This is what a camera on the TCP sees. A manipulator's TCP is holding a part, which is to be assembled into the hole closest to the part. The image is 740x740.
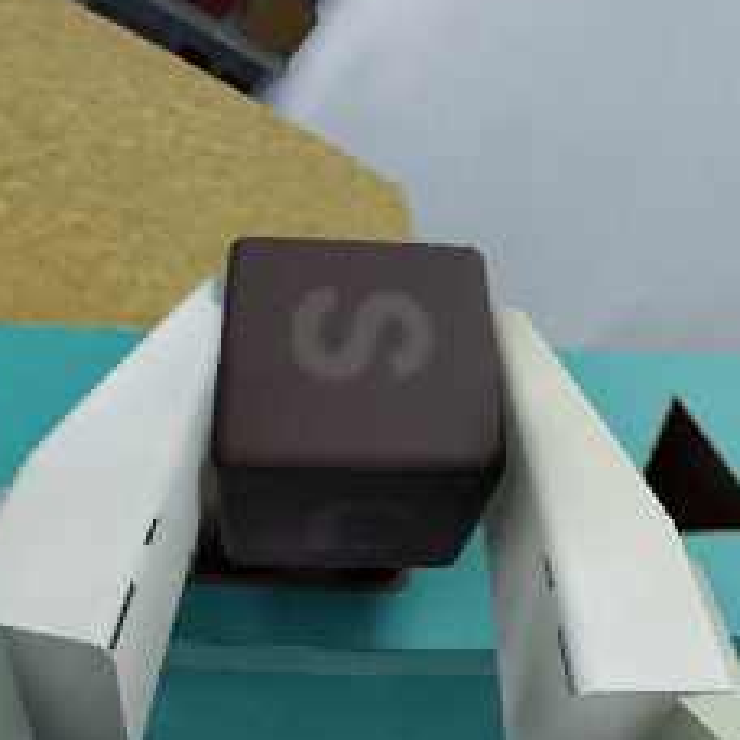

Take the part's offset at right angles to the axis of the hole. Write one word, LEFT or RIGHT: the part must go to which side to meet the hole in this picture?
LEFT
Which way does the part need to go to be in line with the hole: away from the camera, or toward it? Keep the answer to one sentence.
It needs to go away from the camera.
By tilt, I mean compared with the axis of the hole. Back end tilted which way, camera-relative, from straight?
Away from the camera.
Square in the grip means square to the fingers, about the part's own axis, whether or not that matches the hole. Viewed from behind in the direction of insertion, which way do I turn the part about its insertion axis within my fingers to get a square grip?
Clockwise
